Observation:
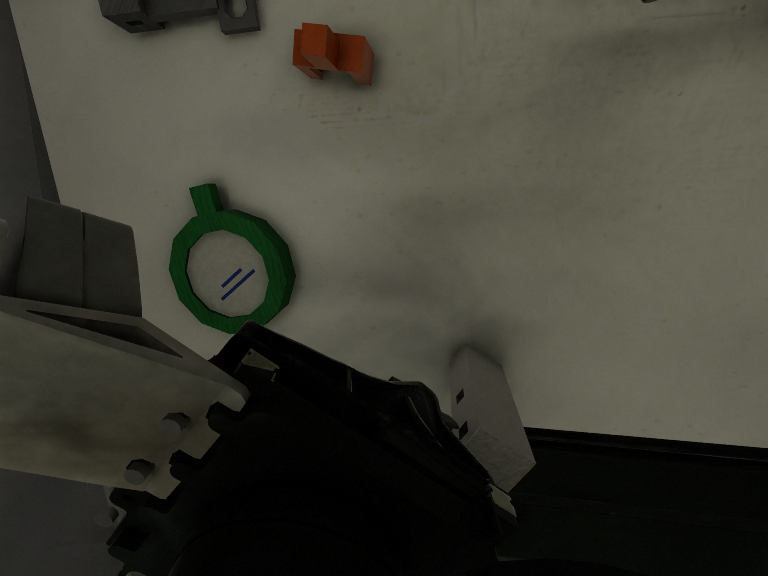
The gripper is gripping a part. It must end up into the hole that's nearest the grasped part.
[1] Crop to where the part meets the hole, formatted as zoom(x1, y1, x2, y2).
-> zoom(410, 390, 510, 490)
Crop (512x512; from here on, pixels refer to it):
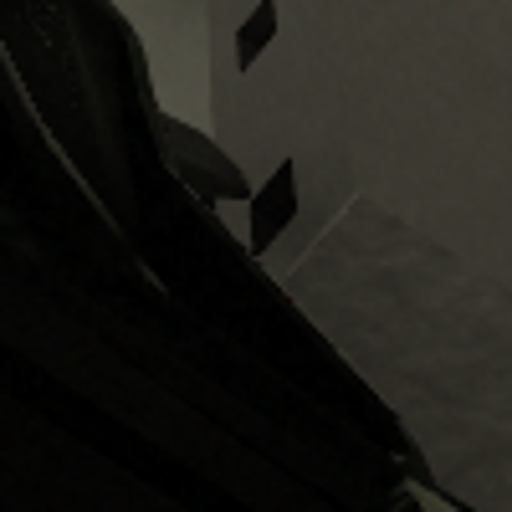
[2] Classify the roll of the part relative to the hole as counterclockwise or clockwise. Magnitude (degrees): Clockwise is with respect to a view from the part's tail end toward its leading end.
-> Hard to tell from this view: probably between 22.0° clockwise and 20.0° counterclockwise. A closer look or another angle would help.
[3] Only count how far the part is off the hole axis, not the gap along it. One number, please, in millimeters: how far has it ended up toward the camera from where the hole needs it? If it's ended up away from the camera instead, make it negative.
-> +2.6 mm
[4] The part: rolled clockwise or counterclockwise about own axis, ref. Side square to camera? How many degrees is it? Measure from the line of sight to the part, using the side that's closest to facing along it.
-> Unclear from this view: somewhere between 66.0° clockwise and 24.0° clockwise. I'd look again from closer, or from another side.
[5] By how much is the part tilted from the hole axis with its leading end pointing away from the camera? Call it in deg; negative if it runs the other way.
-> 22.4
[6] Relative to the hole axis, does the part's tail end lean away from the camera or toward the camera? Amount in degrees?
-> toward, 22.4°
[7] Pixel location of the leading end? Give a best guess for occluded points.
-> (244,186)
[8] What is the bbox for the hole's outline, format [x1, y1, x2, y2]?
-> [249, 154, 297, 263]
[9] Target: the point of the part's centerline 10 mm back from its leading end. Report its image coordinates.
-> (184,156)
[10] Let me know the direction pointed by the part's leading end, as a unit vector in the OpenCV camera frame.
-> [0.77, 0.49, 0.40]
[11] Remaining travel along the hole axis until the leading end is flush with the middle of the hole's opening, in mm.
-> 5.1 mm
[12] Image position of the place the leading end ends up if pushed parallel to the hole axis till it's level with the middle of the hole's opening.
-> (281,209)
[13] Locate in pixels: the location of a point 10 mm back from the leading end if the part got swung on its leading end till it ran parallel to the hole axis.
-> (172,139)
